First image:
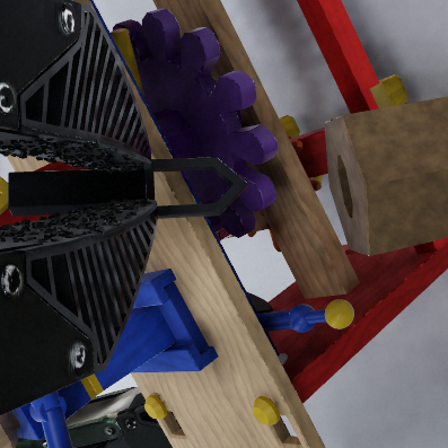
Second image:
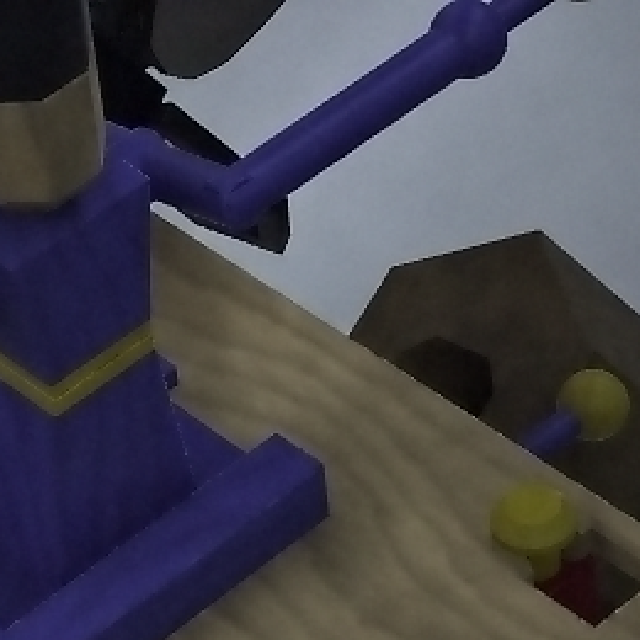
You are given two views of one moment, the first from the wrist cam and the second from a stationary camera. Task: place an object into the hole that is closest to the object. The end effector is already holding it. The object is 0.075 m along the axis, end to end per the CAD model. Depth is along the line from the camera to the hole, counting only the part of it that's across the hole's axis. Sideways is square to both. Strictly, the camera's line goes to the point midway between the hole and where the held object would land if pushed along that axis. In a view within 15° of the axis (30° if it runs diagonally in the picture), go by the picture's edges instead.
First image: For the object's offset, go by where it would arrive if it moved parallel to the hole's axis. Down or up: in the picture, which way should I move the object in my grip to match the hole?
down
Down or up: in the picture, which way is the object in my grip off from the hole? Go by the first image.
up
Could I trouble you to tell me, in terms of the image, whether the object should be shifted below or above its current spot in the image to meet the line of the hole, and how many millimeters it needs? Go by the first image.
Below, 5.7 mm
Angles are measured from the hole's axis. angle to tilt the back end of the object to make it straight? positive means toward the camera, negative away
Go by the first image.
-2°
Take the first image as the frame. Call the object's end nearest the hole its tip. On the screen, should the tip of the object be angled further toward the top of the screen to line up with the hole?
Yes
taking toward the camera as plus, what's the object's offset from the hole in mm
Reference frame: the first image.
+2.7 mm
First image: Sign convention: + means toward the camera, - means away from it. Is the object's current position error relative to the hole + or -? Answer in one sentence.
The error is +.
